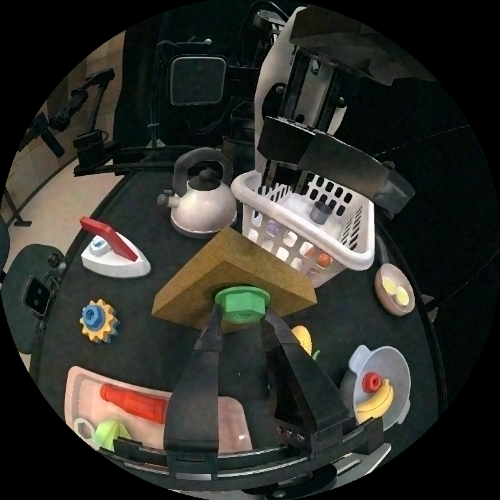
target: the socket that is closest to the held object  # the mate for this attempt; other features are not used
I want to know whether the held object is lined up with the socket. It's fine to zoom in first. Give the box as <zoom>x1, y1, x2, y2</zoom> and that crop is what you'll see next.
<zoom>170, 220, 330, 380</zoom>
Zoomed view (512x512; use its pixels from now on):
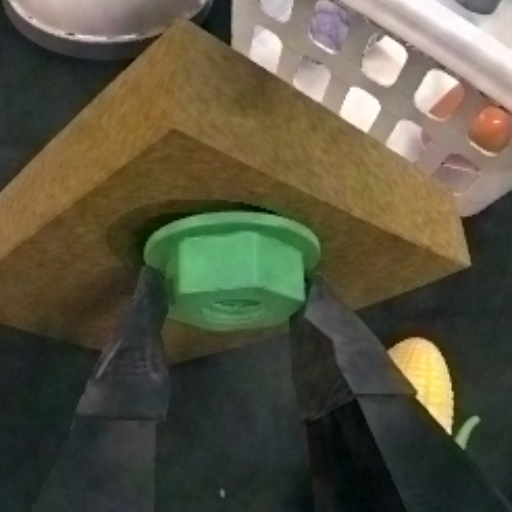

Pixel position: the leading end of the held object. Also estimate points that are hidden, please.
(232, 252)

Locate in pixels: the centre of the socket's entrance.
(204, 247)

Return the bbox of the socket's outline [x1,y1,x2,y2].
[105, 198, 303, 282]

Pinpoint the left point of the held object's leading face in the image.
(145, 251)

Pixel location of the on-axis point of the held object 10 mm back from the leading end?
(233, 299)

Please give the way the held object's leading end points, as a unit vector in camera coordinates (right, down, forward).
[-0.05, -0.75, 0.66]

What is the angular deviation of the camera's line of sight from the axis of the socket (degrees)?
65°

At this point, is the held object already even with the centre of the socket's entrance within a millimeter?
Yes

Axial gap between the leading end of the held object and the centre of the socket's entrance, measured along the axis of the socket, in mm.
1 mm

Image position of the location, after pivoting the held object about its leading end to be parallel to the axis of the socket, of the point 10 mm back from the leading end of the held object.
(232, 299)

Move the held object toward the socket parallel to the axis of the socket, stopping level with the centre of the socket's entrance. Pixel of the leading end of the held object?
(232, 248)

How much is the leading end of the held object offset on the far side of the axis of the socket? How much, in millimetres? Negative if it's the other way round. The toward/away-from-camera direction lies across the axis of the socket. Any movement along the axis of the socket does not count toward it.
1

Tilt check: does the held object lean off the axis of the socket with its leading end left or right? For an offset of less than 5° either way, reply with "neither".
neither

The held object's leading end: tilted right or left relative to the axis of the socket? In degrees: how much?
Left, 1°
